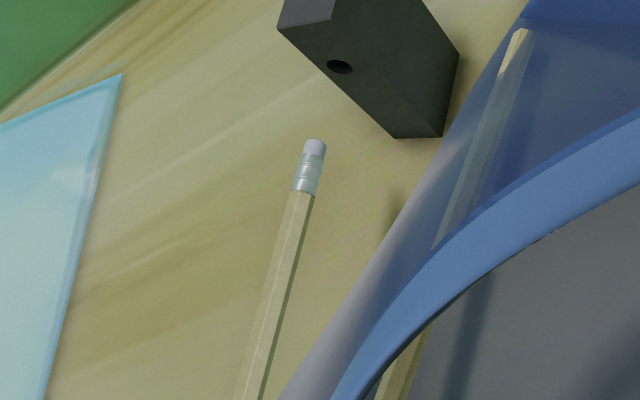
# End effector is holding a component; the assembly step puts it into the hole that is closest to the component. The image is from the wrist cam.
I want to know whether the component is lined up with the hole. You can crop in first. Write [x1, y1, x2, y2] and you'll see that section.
[230, 50, 440, 260]
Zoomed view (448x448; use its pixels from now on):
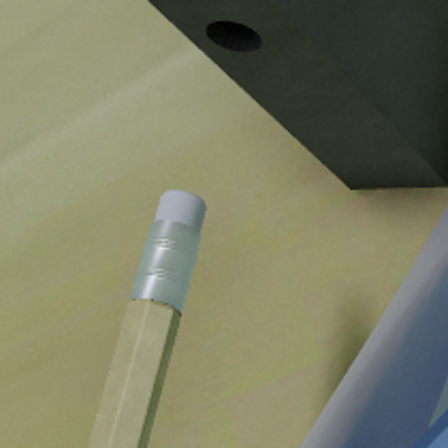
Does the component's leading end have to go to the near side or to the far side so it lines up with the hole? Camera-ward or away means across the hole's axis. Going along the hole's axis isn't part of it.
near side
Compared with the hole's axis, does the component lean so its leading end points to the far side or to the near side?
far side
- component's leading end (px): (184, 198)
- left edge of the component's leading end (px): (162, 192)
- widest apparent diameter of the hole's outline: 58 px
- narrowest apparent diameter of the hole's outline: 28 px
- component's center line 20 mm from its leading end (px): (151, 322)
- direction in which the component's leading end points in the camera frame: [0.24, -0.92, 0.32]
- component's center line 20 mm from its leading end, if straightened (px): (150, 324)
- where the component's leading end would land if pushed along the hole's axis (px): (225, 50)
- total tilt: 4 degrees
